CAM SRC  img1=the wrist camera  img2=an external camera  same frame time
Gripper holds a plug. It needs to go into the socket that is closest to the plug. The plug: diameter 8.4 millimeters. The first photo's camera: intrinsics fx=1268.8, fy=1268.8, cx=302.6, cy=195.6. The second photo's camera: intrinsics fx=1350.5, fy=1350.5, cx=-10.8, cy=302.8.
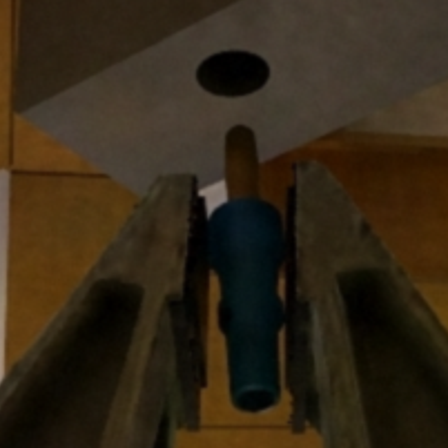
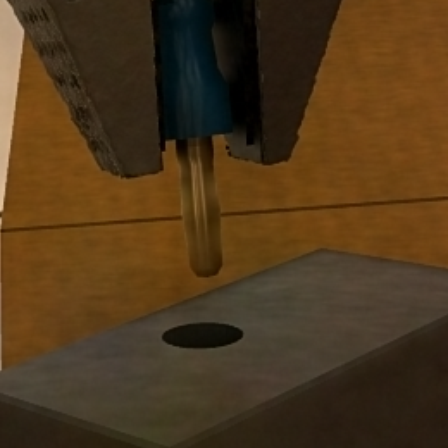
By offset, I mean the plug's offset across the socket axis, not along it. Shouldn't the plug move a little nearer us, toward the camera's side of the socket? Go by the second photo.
No
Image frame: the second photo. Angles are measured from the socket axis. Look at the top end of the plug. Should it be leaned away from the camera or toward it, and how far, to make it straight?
Toward the camera, 9.5 degrees
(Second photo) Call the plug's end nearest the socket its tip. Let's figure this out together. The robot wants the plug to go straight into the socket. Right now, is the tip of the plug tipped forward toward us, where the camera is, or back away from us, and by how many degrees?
Forward toward us, 9.5 degrees.
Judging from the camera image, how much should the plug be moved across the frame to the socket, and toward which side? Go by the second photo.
1 mm toward the left
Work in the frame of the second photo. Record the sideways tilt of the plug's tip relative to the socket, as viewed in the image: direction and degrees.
Right, 3.2°
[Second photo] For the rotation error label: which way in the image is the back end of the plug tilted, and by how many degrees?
Left, 3.2°
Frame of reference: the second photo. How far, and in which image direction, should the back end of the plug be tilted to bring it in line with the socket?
3.2° to the right
